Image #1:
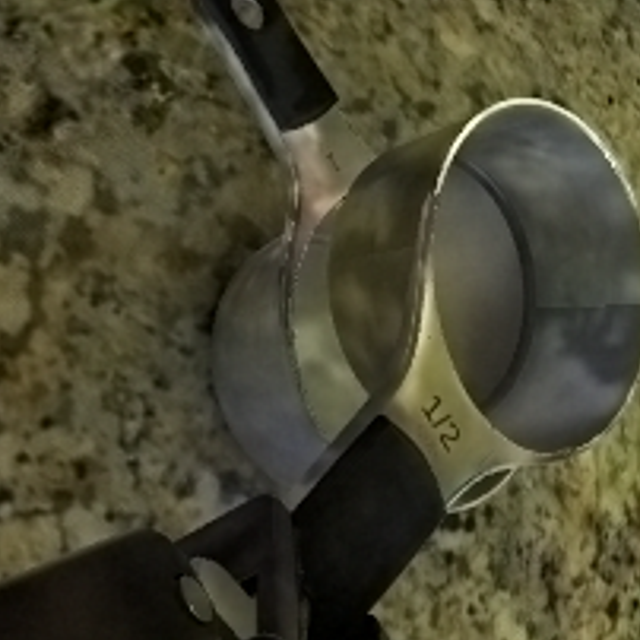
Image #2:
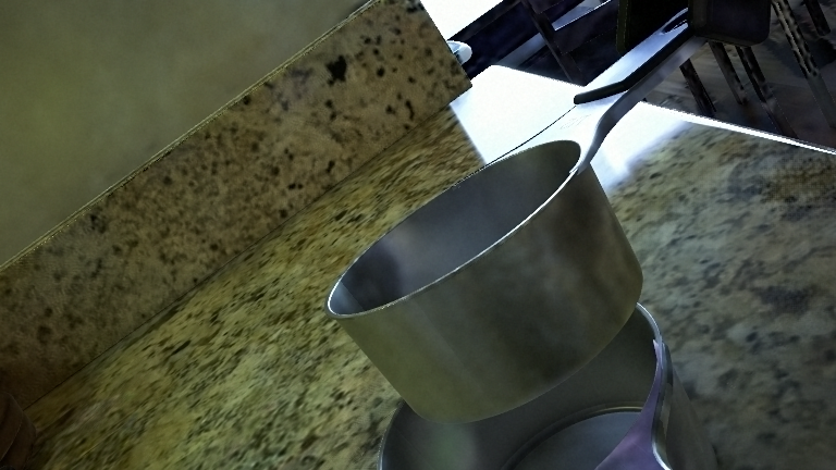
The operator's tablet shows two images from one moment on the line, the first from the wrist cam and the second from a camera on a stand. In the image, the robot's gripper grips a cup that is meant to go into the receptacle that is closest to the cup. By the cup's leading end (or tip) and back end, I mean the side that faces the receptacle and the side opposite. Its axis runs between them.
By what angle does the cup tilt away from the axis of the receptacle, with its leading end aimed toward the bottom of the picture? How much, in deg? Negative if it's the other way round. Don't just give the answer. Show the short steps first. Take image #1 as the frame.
Leading end at (436, 287)
30 mm back along its center line: (539, 278)
If it were straight, that would be at (535, 258)
The difference has a component of 21.1 px toward the bottom of the picture
At about 5.04 px/mm, that's 21.1 / 5.04 = 4.2 mm
Its back end leans asin(4.2 / 30) = 8° that way, so its leading end points toward the top of the picture
Final answer: -8
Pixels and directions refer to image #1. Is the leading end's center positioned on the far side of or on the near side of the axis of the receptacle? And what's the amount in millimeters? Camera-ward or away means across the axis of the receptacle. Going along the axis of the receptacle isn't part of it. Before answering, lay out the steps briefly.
Image #1: leading end at (436, 287), receptacle at (432, 340)
Image #2: leading end at (525, 337), receptacle at (510, 398)
Let g be the gap along the axis, d the offset away from image #1's camera, and s the offset downward in image #1
s ≈ -12.0 mm
In image #1 it looks 3.8 mm out along the axis: 0.69 g + 0.73 d + 0.03 s = 3.8
In image #2 it looks 11.8 mm across the axis (right is positive): -0.98 d + 0.18 s = 11.8
Solving: g = 21.1 mm, d = -14.2 mm
Final answer: Near side, 14.2 mm
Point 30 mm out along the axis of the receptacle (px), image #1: (519, 321)
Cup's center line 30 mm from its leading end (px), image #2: (460, 238)
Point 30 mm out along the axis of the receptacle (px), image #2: (451, 317)
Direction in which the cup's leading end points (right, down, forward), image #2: [0.54, 0.81, 0.23]
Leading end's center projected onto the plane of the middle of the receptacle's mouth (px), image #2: (566, 396)
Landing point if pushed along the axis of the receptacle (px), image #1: (378, 304)
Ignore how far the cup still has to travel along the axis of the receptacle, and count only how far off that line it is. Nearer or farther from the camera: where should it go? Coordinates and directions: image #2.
farther
